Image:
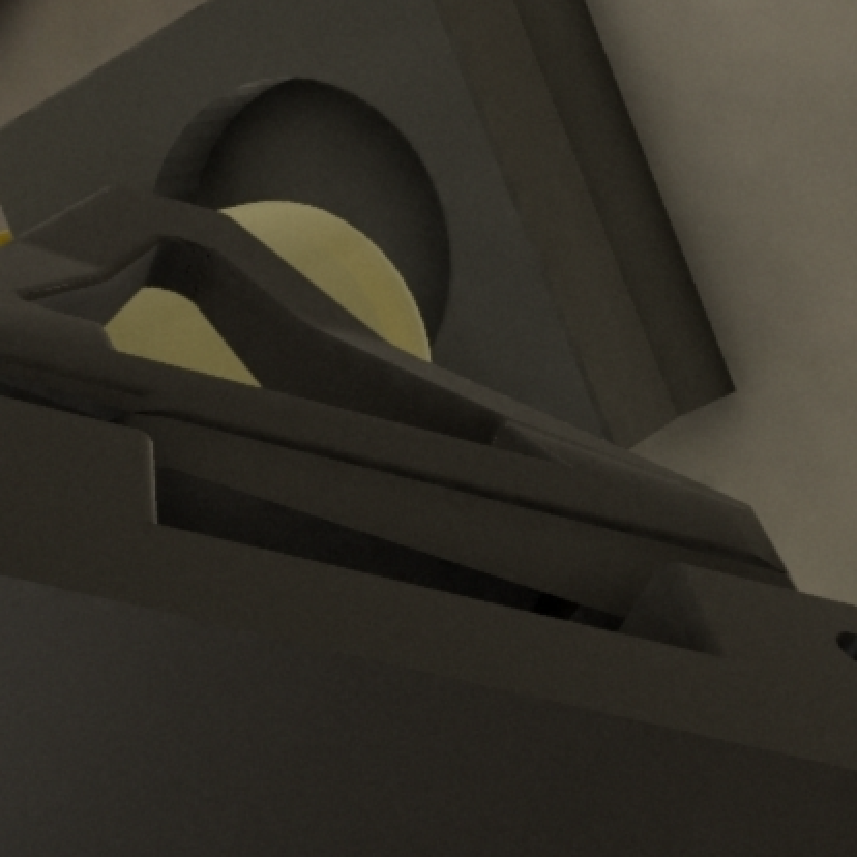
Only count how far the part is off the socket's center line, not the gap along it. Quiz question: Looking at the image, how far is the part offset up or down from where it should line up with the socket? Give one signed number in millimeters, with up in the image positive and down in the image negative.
-12.6 mm
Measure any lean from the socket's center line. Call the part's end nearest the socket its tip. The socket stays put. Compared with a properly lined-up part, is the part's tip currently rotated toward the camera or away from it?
The tip is rotated 3.5° toward the camera.
